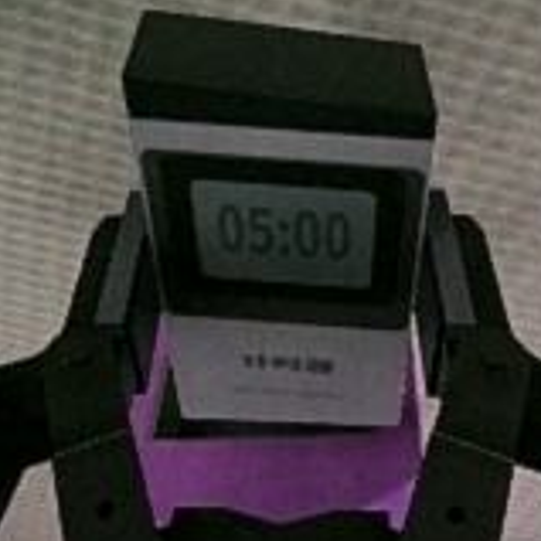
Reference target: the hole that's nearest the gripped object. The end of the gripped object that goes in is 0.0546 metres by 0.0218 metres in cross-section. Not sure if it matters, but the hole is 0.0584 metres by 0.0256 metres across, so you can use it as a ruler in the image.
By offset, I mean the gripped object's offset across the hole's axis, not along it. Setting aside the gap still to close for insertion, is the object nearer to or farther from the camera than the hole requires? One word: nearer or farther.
nearer
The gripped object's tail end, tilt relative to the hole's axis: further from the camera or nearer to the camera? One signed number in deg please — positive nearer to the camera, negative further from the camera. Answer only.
5
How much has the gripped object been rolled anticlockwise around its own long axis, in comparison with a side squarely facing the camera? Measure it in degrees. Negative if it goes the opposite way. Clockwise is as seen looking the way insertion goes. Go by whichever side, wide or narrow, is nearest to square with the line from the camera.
1
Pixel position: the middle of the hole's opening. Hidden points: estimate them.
[261, 393]
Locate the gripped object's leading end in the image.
[290, 383]
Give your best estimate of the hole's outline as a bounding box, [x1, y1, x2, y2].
[153, 348, 367, 439]
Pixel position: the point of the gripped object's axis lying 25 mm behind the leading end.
[292, 323]
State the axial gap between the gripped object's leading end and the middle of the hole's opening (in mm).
13.9 mm
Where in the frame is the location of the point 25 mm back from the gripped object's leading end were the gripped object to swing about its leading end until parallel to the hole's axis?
[271, 320]
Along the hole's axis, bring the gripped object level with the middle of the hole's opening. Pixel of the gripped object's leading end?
[299, 414]
